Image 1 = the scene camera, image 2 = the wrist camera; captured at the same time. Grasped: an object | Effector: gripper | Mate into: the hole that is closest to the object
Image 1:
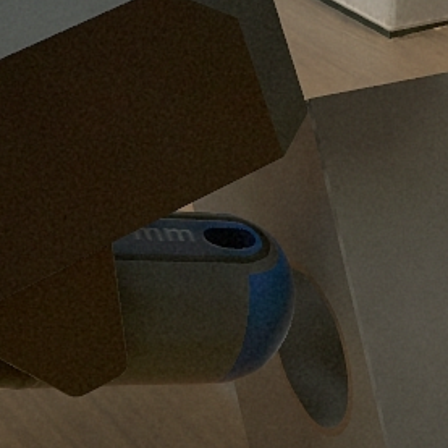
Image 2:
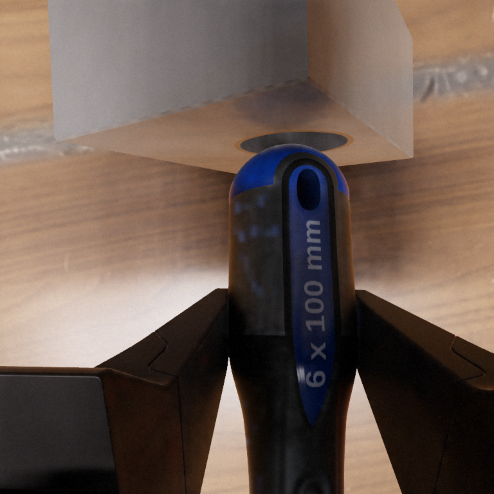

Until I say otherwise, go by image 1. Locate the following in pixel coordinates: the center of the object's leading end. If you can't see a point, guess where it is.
(279, 298)
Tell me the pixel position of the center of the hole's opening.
(308, 348)
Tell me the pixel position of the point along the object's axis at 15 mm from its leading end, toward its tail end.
(214, 298)
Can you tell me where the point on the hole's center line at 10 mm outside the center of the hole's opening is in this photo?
(265, 361)
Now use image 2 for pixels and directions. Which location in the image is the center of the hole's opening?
(293, 144)
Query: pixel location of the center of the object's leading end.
(287, 154)
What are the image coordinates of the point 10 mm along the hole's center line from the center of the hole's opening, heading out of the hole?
(293, 175)
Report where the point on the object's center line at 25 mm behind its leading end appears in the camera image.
(289, 235)
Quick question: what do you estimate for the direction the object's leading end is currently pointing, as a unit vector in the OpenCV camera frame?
[0.00, -0.97, 0.24]
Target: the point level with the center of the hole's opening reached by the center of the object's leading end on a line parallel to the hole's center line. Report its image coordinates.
(286, 136)
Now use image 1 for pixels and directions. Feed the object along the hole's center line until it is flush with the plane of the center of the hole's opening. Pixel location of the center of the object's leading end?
(302, 292)
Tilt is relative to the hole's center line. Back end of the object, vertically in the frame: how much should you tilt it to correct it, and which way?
14°, down
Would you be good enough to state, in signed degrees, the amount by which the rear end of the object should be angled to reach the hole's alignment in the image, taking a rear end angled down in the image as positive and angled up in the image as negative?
+14°
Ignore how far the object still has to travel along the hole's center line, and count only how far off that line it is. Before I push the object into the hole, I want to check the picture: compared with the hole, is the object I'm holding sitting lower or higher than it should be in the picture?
higher
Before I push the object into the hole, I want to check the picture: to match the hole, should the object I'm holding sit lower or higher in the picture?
lower
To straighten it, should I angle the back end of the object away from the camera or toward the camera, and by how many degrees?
Away from the camera, 9 degrees
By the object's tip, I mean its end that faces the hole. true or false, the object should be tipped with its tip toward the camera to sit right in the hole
true
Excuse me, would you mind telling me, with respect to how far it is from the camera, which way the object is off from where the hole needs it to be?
Too near the camera
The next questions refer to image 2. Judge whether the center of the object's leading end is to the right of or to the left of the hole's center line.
left
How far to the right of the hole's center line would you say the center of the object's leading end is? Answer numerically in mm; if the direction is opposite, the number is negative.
-2
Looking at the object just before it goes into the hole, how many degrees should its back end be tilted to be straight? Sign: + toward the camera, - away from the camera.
-16°
